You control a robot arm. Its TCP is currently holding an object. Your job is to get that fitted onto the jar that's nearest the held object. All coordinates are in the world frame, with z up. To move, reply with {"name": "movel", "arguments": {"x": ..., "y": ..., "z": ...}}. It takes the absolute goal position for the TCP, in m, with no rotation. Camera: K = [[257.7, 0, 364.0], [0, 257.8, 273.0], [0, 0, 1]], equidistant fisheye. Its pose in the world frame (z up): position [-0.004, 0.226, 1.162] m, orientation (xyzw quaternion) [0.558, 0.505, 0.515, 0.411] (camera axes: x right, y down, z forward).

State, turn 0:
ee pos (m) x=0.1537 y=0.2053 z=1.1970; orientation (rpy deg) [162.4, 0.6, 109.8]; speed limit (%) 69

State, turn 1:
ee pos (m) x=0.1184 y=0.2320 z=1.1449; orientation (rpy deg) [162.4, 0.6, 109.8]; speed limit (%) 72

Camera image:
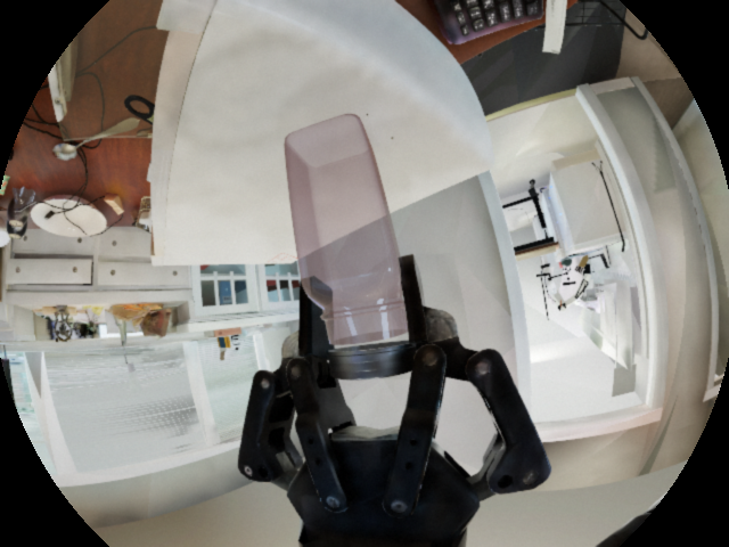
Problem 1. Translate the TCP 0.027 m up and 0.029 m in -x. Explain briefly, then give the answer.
Now at x=0.1184 y=0.2320 z=1.1449
Move by x=-0.0290 y=0.0000 z=0.0270
x: 0.1184 - 0.0290 = 0.0894
y: 0.2320 + 0.0000 = 0.2320
z: 1.1449 + 0.0270 = 1.1719
So: {"name": "movel", "arguments": {"x": 0.0894, "y": 0.2320, "z": 1.1719}}
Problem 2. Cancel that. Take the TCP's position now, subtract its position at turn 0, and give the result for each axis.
x=-0.0353 y=0.0267 z=-0.0521
